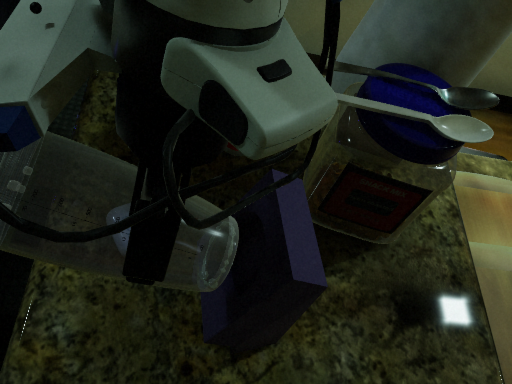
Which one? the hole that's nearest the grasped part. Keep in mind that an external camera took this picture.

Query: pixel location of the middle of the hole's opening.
[239, 253]
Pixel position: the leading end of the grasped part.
[222, 255]
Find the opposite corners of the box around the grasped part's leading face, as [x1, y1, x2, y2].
[205, 220, 240, 291]
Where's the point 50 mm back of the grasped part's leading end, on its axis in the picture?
[168, 237]
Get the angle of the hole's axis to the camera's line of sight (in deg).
58°
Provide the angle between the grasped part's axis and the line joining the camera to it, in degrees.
69°
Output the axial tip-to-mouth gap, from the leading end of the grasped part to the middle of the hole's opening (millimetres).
9.6 mm
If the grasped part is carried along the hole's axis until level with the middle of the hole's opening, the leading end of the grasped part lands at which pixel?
[231, 257]
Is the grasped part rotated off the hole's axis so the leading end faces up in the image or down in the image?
down
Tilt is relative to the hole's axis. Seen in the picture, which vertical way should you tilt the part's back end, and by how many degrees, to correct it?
Down, 5°
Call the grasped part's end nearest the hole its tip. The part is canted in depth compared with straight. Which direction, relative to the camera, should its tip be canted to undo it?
Away from the camera
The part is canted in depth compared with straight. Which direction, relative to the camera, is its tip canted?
Toward the camera
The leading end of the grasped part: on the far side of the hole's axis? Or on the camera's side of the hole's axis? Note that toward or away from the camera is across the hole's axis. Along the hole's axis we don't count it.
far side
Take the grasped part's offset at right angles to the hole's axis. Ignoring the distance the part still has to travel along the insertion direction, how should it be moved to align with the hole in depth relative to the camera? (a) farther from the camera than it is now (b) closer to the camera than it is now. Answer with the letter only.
b
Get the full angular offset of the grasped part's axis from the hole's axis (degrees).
11°
